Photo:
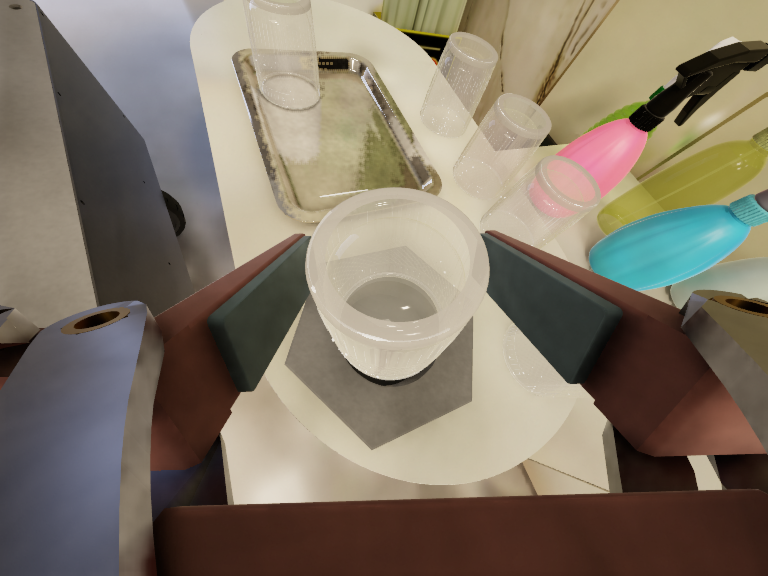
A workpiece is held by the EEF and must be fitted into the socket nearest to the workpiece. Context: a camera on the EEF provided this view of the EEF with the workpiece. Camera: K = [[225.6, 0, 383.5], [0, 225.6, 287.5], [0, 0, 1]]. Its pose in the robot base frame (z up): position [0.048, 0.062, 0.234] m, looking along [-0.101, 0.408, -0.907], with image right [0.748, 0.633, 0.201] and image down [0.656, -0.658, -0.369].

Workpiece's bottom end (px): (389, 321)
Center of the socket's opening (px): (392, 329)
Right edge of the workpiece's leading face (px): (444, 321)
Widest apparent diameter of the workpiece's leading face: 110 px
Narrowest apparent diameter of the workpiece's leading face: 107 px
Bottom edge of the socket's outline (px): (392, 386)
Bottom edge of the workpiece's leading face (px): (390, 380)
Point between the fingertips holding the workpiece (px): (394, 250)
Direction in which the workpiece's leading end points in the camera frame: [-0.01, 0.41, 0.91]

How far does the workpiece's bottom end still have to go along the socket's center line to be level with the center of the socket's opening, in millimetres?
Can't tell exactly at this size: about 2 to 21 mm. A closer look would help.
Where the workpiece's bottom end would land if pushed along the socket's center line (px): (386, 324)
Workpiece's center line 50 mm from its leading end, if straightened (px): (410, 299)
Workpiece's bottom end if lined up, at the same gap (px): (395, 326)

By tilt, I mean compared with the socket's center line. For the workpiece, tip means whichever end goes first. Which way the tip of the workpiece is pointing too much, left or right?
It points too much to the right.

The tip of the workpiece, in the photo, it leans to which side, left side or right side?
right

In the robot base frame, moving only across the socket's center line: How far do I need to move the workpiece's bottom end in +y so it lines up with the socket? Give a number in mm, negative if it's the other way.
-0.1

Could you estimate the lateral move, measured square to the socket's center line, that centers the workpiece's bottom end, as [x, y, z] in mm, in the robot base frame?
[5.5, -0.1, 0.0]

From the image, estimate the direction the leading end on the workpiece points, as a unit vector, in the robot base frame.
[0.17, 0.10, -0.98]

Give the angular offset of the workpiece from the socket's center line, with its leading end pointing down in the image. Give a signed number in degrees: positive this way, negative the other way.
2

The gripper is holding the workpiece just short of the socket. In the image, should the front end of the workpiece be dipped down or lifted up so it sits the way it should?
up

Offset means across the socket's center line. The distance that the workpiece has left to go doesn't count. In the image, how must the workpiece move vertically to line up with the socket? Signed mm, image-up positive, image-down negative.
-3.6 mm

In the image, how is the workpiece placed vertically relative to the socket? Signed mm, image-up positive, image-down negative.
+3.6 mm
